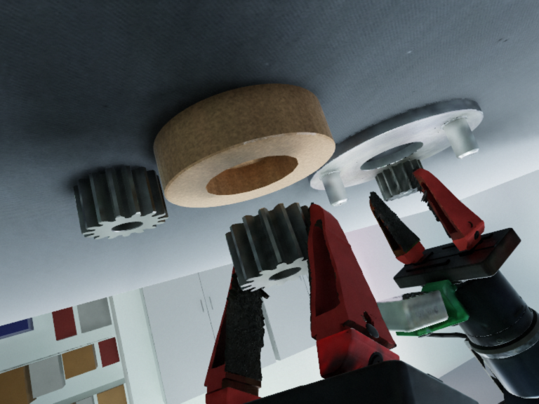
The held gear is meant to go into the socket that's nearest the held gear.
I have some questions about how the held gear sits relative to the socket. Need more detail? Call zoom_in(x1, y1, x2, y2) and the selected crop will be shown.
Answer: zoom_in(150, 140, 360, 350)
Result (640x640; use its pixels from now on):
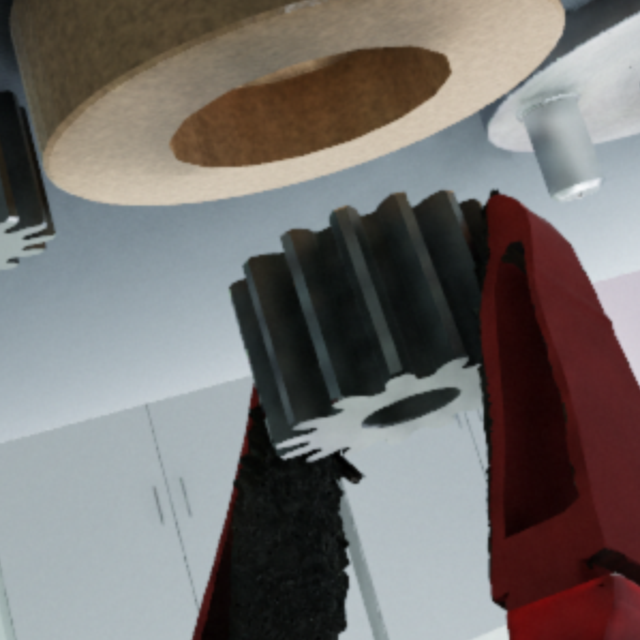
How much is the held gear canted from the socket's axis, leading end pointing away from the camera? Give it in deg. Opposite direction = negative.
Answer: +12
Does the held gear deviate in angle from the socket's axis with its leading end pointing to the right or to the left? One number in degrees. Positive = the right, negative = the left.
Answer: -2
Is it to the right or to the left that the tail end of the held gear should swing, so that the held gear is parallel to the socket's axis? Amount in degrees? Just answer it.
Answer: 2 degrees left
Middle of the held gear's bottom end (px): (359, 257)
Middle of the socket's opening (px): (312, 112)
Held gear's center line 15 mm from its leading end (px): (389, 344)
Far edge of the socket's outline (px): (324, 149)
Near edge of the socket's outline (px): (297, 63)
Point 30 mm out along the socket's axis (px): (367, 287)
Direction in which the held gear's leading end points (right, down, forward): [-0.31, -0.86, 0.41]
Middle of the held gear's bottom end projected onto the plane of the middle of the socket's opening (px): (314, 112)
